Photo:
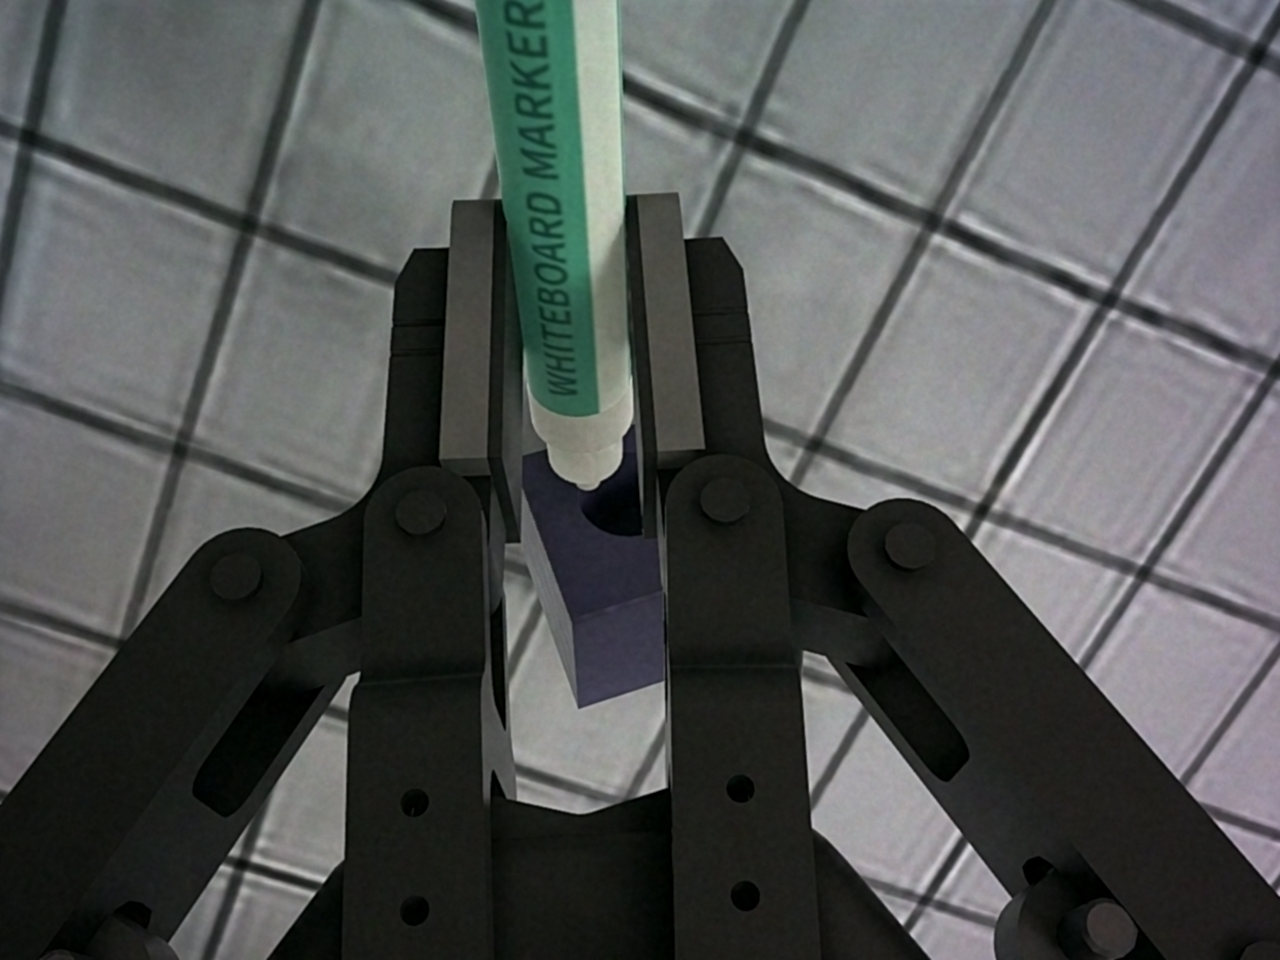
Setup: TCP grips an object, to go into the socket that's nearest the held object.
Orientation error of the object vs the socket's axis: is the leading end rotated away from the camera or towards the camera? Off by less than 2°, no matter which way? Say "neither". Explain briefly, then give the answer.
Leading end at (588, 486)
50 mm back along its center line: (569, 260)
If it were straight, that would be at (578, 264)
The difference has a component of 3.8 px away from the camera
At about 5.87 px/mm, that's 3.8 / 5.87 = 0.6 mm
Its tail end leans asin(0.6 / 50) = 1° that way, so its leading end points towards the camera
Answer: neither
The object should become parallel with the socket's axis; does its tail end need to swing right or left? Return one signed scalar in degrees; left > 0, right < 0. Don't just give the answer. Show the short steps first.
Leading end at (588, 486)
50 mm back along its center line: (569, 260)
If it were straight, that would be at (578, 264)
The difference has a component of 9.3 px left
At about 8.04 px/mm, that's 9.3 / 8.04 = 1.2 mm
Its tail end leans asin(1.2 / 50) = 1° that way, so its leading end points right
Answer: -1
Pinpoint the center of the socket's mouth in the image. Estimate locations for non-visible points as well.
(628, 493)
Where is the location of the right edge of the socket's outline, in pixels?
(678, 492)
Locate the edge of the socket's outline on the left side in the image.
(577, 494)
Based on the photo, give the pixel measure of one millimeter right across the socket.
6.3
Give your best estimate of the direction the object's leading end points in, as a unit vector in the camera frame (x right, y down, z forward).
[0.01, 0.57, 0.82]
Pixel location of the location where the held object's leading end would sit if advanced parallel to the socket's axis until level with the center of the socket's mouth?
(588, 493)
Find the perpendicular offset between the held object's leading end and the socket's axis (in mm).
6.3 mm
